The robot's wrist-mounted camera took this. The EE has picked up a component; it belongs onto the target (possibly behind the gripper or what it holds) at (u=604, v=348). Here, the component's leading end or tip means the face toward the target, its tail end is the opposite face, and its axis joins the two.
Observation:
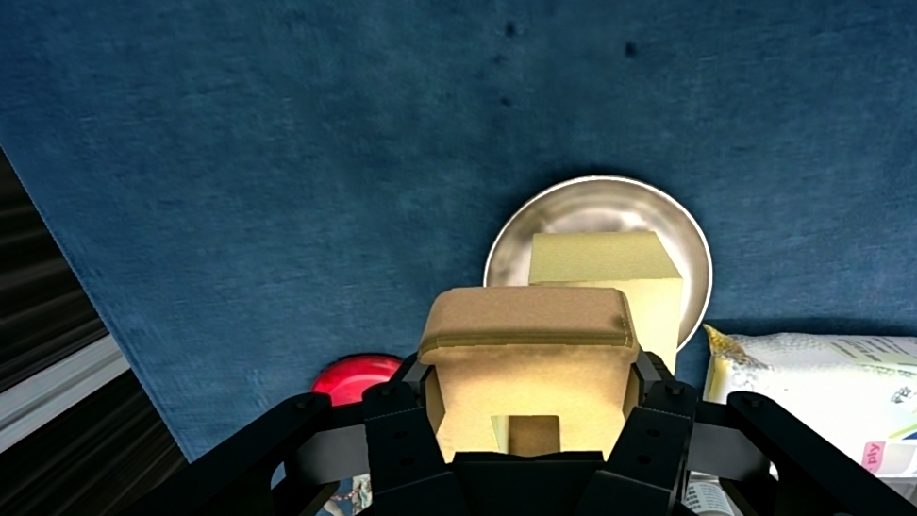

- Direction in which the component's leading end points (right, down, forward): [-0.02, -0.60, 0.80]
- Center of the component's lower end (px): (532, 381)
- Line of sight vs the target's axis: 34.6 deg
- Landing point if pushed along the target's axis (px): (533, 354)
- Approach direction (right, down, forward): [-0.02, -0.40, 0.92]
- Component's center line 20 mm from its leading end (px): (530, 421)
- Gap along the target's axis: 20 mm

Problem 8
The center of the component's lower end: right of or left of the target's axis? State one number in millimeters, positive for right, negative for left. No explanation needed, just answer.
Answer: -34

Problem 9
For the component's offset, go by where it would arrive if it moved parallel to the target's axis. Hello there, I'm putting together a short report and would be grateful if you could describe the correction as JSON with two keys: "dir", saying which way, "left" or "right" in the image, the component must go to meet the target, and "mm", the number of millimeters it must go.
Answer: {"dir": "right", "mm": 34}

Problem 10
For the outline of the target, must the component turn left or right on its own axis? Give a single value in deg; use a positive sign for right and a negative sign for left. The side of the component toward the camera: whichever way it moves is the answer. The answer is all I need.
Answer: -0.1
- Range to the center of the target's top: 20.3 cm
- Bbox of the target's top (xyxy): [528, 282, 688, 407]

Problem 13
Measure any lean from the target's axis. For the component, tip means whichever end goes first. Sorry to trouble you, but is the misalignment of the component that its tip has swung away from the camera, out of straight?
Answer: No

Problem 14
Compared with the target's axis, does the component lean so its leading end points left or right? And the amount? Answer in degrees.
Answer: 1.2 deg right

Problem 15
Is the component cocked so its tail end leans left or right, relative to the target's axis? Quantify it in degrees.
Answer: 1.2 deg left
